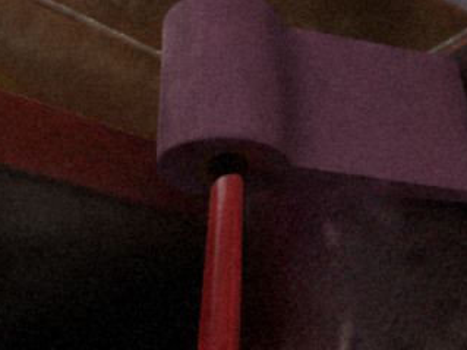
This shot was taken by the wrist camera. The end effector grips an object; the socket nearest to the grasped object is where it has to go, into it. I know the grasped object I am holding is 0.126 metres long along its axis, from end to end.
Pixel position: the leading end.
(226, 186)
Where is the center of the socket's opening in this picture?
(223, 169)
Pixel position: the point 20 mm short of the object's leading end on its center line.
(222, 270)
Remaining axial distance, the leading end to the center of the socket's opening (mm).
9.5 mm
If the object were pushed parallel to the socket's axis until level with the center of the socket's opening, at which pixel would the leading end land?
(225, 149)
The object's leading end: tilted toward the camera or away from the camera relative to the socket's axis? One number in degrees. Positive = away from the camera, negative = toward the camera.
8
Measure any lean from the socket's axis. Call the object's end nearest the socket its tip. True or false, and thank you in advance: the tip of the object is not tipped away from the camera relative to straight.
False
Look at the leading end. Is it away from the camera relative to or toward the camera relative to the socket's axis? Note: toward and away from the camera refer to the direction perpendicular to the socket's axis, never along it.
toward
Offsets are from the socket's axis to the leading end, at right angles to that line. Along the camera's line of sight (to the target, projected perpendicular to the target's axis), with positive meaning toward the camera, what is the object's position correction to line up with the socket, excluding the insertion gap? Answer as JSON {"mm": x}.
{"mm": -10.7}
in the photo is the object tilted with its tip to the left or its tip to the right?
right
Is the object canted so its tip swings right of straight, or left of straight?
Right
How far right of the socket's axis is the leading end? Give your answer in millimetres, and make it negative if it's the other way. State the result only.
0.5
